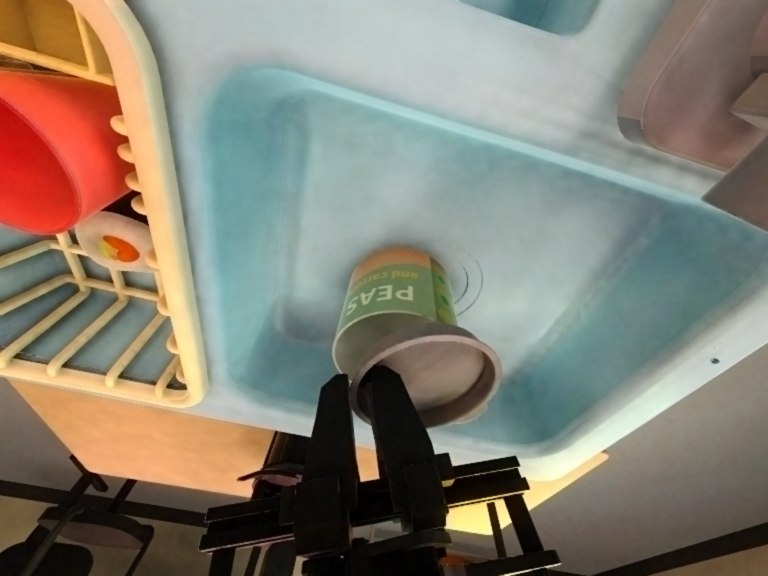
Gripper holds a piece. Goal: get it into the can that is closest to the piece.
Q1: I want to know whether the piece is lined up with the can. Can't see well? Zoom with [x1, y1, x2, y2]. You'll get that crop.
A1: [280, 260, 550, 530]
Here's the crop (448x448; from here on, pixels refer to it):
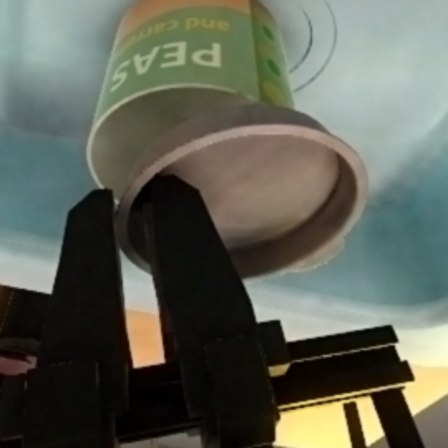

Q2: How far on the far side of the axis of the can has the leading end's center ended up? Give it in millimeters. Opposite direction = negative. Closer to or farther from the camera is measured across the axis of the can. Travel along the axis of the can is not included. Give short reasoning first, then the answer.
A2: Leading end at (234, 185), can at (193, 165)
Gap along the axis ≈ 7.8 mm
Pushed straight in, it lands at (233, 162)
Its miss has a component of 3.3 px closer to the camera
Scale that way ≈ 2.29 px/mm
Offset = 3.3 / 2.29 = 1.4 mm
Answer: -1.4

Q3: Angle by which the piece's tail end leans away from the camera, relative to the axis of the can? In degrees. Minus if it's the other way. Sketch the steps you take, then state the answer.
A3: Leading end at (234, 185)
10 mm back along its center line: (243, 216)
If it were straight, that would be at (235, 216)
The difference has a component of 0.1 px closer to the camera
At about 2.32 px/mm, that's 0.1 / 2.32 = 0.0 mm
Its tail end leans asin(0.0 / 10) = 0° that way
Answer: 0

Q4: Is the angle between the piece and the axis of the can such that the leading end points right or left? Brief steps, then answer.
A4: Leading end at (234, 185)
10 mm back along its center line: (243, 216)
If it were straight, that would be at (235, 216)
The difference has a component of 7.6 px right
At about 3.89 px/mm, that's 7.6 / 3.89 = 2.0 mm
Its tail end leans asin(2.0 / 10) = 12° that way, so its leading end points left
Answer: Left

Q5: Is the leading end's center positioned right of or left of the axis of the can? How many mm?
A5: Right, 11.4 mm
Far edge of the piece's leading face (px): (231, 246)
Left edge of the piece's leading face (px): (126, 200)
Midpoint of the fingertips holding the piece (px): (130, 214)
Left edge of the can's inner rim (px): (90, 163)
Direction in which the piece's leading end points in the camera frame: [-0.13, -0.58, 0.80]
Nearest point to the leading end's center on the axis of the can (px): (192, 187)
